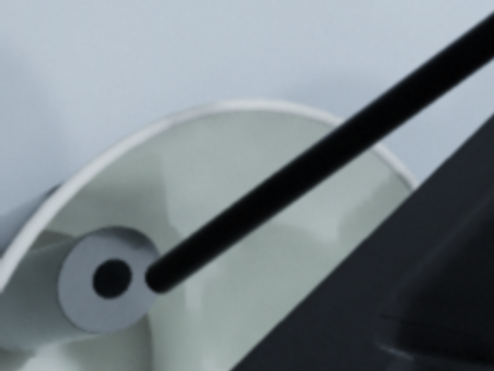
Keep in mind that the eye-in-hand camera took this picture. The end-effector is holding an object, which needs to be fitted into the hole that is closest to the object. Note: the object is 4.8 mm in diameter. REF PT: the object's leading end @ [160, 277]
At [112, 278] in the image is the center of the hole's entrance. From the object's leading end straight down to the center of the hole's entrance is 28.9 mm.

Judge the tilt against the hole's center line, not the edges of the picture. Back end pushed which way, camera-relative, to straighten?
Toward the camera.
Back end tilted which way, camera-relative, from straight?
Away from the camera.
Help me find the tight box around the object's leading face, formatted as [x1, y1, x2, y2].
[144, 261, 176, 294]
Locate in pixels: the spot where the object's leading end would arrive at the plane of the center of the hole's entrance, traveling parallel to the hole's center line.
[75, 298]
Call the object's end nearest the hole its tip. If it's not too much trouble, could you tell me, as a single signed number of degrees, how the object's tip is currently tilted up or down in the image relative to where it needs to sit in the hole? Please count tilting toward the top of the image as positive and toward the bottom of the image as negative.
-15.7°
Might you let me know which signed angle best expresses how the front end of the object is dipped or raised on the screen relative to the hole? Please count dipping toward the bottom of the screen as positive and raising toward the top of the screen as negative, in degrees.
+15.7°
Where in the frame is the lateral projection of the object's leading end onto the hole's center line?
[198, 256]
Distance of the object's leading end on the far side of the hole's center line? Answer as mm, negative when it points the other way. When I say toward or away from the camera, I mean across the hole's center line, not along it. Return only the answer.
-5.7
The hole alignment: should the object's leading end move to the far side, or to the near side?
far side
